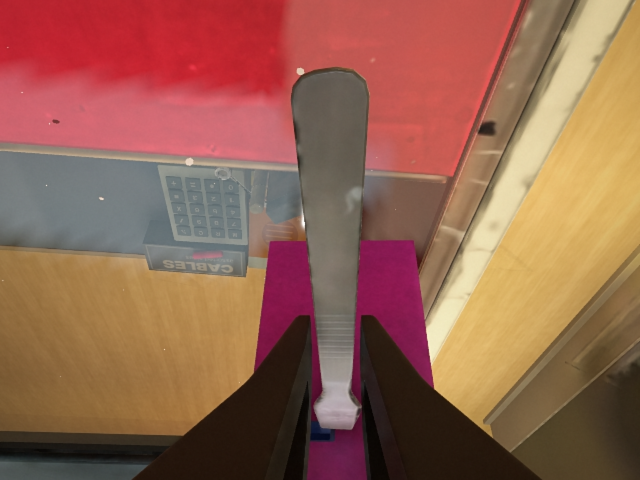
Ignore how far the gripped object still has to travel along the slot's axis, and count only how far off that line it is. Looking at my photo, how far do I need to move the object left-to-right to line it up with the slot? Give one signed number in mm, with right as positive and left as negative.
-10.6 mm
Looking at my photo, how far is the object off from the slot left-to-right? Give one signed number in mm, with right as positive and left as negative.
+10.6 mm
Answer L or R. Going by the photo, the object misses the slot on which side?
R
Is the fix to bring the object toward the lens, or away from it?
Away from the lens, 1.4 mm.
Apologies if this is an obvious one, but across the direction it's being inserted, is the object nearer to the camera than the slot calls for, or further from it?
nearer
